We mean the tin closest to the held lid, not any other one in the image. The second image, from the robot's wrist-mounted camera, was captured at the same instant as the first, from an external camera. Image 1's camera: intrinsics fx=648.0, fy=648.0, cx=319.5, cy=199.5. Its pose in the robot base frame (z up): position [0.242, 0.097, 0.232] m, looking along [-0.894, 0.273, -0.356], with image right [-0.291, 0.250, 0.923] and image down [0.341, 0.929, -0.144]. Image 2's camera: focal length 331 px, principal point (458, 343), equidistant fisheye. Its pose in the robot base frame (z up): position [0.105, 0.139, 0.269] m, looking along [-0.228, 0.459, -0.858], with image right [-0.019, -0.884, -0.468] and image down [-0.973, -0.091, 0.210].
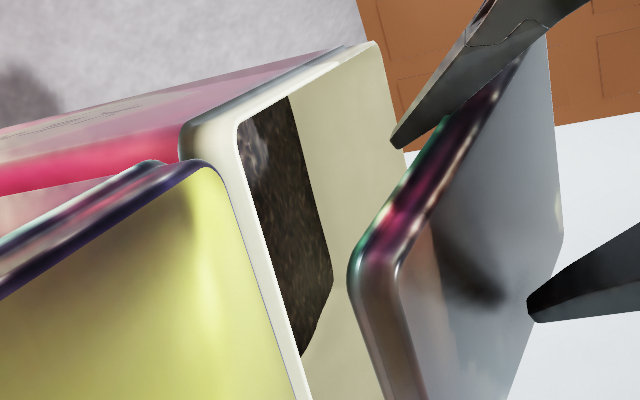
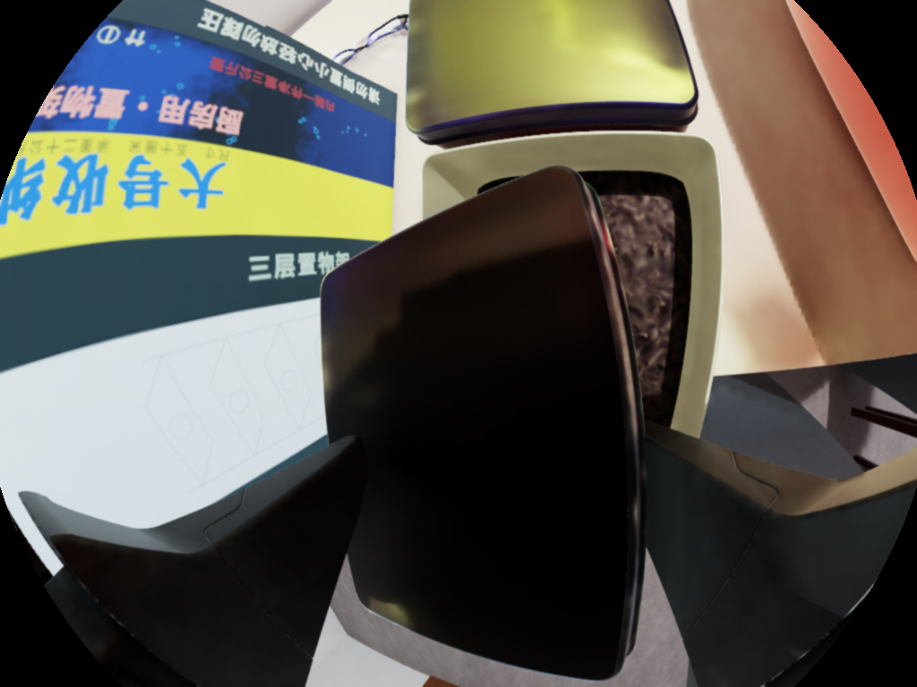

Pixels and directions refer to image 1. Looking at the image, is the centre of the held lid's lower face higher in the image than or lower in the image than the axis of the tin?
lower
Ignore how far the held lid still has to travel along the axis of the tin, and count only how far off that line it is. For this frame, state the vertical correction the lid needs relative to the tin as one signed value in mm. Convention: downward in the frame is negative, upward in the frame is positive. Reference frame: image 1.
+9 mm
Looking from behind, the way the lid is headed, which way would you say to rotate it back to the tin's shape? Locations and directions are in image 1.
Clockwise.
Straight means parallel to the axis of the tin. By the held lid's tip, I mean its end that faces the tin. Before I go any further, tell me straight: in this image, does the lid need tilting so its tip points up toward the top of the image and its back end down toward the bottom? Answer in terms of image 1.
No
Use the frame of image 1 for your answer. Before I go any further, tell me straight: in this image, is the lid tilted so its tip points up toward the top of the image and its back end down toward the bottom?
Yes
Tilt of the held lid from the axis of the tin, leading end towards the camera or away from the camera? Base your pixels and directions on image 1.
away
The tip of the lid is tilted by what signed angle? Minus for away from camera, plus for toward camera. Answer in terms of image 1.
-12°
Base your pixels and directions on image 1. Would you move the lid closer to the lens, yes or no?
Yes
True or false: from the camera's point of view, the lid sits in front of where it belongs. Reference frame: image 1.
False
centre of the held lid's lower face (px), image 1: (471, 247)
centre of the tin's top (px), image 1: (366, 227)
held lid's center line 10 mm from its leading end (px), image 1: (503, 250)
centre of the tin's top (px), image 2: (558, 349)
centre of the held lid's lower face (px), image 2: (458, 452)
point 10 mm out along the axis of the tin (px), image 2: (551, 358)
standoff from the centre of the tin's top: 23 mm
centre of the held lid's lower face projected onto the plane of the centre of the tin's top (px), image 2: (491, 418)
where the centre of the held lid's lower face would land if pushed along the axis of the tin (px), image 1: (399, 255)
